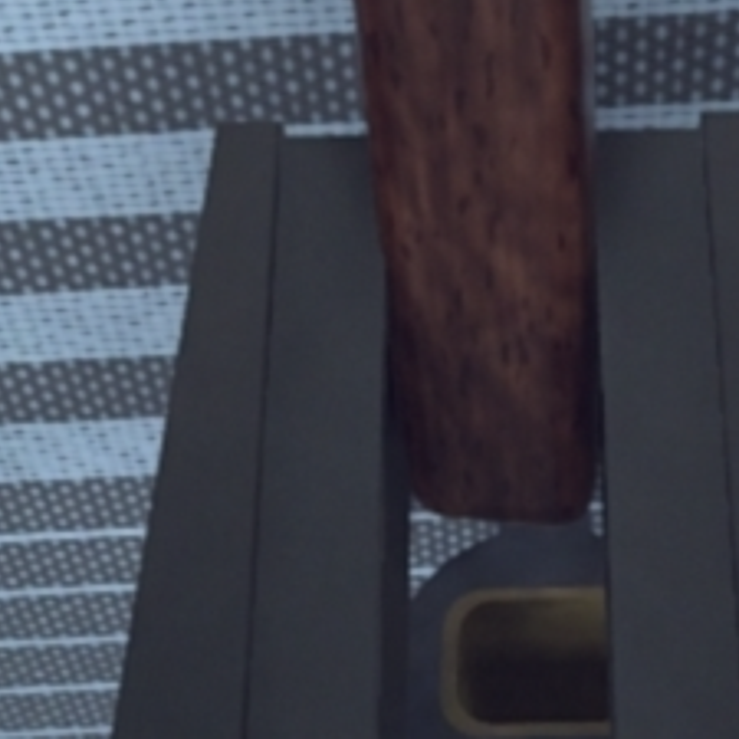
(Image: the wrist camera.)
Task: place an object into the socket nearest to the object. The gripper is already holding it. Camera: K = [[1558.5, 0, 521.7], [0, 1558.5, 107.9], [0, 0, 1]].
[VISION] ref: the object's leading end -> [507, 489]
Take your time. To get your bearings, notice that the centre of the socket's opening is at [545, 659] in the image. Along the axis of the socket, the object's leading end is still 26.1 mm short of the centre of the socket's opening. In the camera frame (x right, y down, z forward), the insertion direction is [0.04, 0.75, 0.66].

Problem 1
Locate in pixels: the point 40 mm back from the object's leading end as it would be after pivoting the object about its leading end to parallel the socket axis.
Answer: [476, 116]

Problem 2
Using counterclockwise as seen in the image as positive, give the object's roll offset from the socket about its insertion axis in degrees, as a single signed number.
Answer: -7.5

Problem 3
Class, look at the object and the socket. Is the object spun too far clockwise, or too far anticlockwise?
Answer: clockwise

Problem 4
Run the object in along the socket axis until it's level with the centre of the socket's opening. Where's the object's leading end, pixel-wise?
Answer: [522, 658]

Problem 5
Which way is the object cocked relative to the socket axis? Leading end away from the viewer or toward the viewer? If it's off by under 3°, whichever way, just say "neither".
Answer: Toward

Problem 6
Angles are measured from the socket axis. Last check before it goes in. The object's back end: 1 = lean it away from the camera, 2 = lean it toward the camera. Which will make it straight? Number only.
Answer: 2

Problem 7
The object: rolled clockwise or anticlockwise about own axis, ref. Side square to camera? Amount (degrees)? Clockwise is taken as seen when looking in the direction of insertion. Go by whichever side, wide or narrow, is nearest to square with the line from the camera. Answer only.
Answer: Clockwise, 11.2°

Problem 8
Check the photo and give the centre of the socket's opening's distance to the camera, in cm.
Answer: 15.1 cm

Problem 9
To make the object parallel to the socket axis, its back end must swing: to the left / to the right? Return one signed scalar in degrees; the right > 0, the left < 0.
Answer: -0.6

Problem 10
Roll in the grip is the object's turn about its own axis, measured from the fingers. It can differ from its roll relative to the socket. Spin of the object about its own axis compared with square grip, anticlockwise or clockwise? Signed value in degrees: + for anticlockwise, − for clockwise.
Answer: -7.6

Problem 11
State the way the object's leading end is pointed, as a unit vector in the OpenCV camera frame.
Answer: [0.04, 0.81, 0.59]

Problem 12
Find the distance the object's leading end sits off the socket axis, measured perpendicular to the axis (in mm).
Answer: 2.2 mm
